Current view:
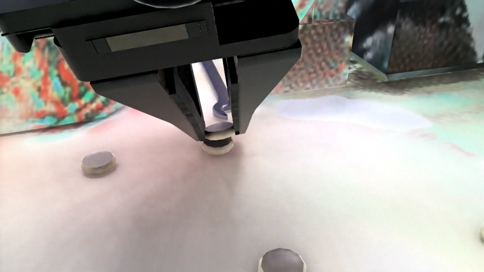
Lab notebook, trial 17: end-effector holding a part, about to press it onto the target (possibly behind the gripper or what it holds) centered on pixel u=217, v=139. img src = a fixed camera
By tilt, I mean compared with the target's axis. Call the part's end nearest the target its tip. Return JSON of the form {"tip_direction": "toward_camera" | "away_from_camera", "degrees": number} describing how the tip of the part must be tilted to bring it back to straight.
{"tip_direction": "away_from_camera", "degrees": 14}
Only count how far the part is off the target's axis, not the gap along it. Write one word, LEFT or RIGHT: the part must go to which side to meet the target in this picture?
LEFT
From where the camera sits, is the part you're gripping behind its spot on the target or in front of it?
In front
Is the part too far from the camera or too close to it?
Too close to the camera, by 1.8 mm.
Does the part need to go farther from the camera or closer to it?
Farther from the camera, by 1.8 mm.
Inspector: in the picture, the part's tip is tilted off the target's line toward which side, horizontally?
Right
